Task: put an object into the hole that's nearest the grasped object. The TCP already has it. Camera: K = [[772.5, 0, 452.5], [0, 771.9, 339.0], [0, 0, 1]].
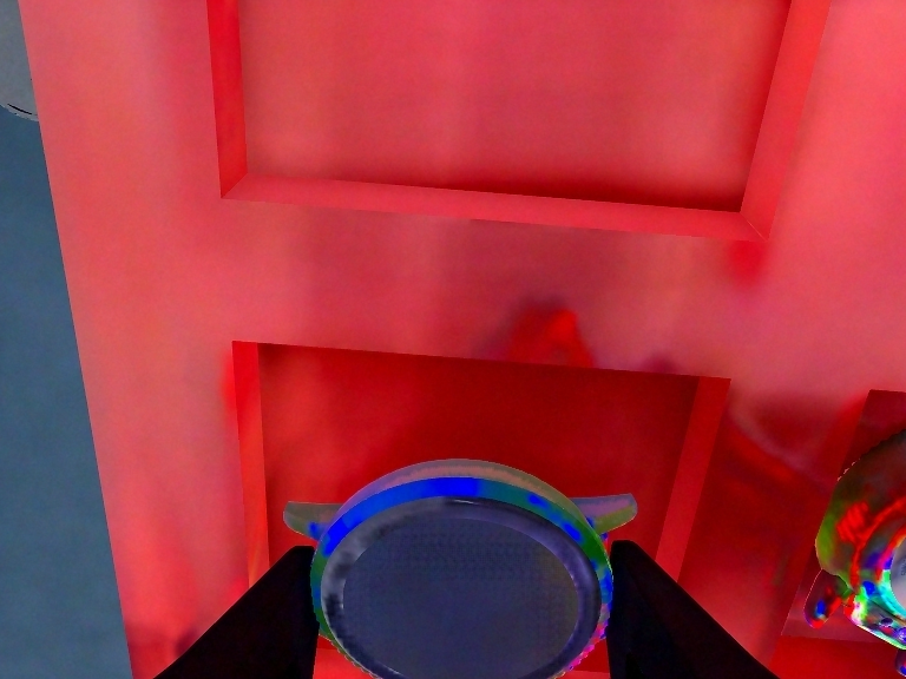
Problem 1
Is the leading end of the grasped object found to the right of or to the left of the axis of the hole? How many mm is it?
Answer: left, 0.3 mm
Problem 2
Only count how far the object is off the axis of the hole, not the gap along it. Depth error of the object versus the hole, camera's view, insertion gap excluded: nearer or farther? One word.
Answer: farther
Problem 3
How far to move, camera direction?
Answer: 3.3 mm toward the camera.
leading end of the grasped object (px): (462, 551)
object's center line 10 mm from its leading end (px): (460, 602)
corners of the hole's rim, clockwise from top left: (229, 337), (734, 377), (652, 677), (252, 644)
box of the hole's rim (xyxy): [229, 337, 734, 677]
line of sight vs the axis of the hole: 41 deg
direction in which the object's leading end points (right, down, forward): [0.04, -0.47, 0.88]
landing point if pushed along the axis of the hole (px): (462, 543)
